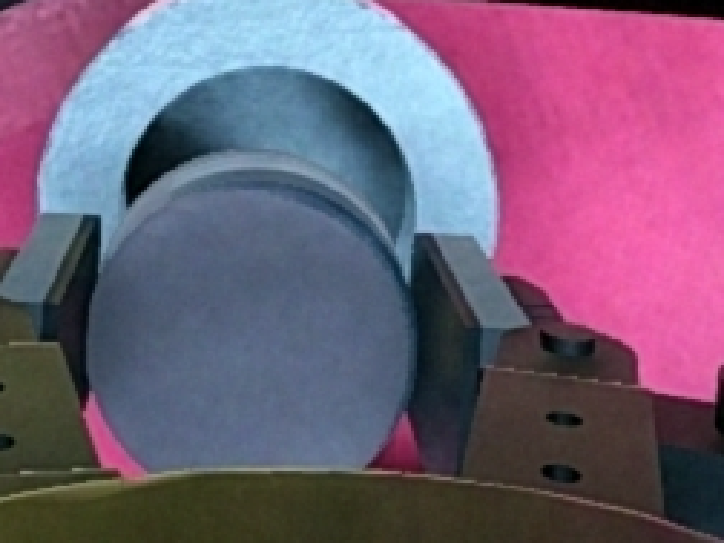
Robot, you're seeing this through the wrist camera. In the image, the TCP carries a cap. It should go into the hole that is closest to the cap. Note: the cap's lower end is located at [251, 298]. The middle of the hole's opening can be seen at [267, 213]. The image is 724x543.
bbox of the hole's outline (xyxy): [118, 65, 416, 360]
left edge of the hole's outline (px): [118, 213]
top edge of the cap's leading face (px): [251, 147]
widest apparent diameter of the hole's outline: 298 px
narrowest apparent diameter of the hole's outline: 293 px
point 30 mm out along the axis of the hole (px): [270, 275]
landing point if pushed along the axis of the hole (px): [251, 274]

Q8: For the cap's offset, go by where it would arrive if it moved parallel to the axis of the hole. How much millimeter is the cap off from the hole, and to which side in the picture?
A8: 2 mm to the left

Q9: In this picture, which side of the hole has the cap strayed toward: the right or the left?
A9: It has strayed toward the left.

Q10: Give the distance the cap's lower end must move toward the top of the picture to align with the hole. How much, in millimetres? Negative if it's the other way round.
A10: 8

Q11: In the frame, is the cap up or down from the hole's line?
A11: It's down from the line in the frame.
